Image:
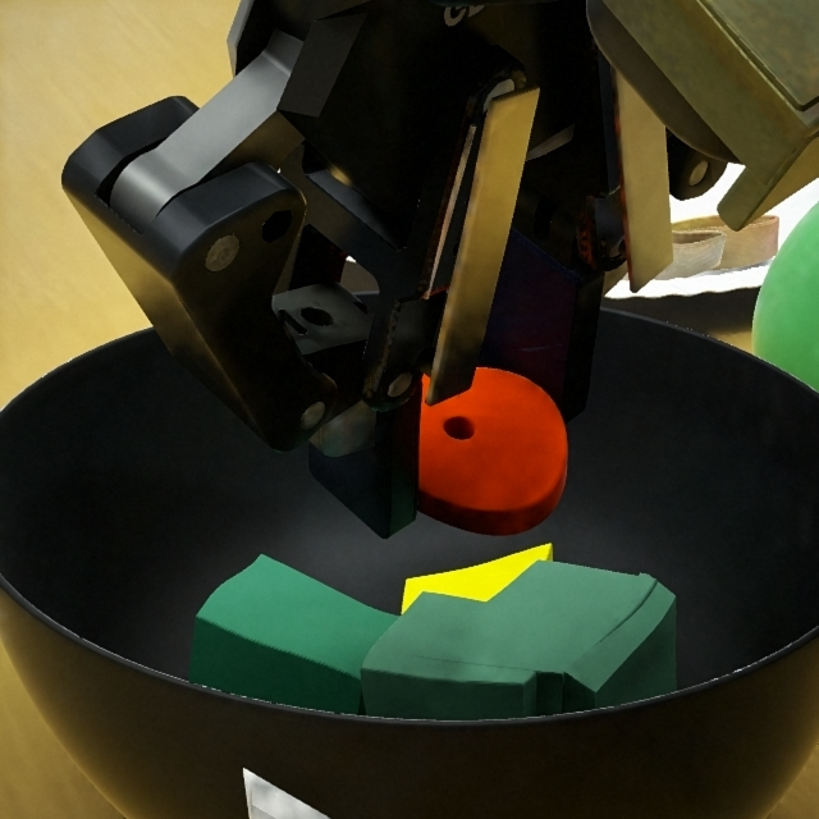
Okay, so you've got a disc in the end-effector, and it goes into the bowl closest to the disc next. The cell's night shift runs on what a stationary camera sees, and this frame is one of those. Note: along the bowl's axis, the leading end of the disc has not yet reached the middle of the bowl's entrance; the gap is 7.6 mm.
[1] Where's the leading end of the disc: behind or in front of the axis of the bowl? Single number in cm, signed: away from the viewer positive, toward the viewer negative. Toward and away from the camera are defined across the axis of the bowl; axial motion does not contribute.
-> -1.2

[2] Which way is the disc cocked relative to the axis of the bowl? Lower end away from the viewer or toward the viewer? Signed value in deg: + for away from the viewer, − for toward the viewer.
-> 20

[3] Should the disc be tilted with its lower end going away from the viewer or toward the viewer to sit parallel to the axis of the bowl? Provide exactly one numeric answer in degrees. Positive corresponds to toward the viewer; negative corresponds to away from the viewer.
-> 20

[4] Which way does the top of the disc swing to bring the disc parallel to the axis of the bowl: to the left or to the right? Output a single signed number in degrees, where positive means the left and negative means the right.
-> -1

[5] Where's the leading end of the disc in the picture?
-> [471, 465]

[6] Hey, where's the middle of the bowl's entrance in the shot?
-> [425, 471]

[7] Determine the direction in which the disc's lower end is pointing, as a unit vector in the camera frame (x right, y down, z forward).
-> [0.01, 0.69, 0.72]

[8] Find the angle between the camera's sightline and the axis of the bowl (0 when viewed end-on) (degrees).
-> 63 degrees

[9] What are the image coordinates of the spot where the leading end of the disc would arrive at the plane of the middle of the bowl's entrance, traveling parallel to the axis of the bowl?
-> [469, 502]
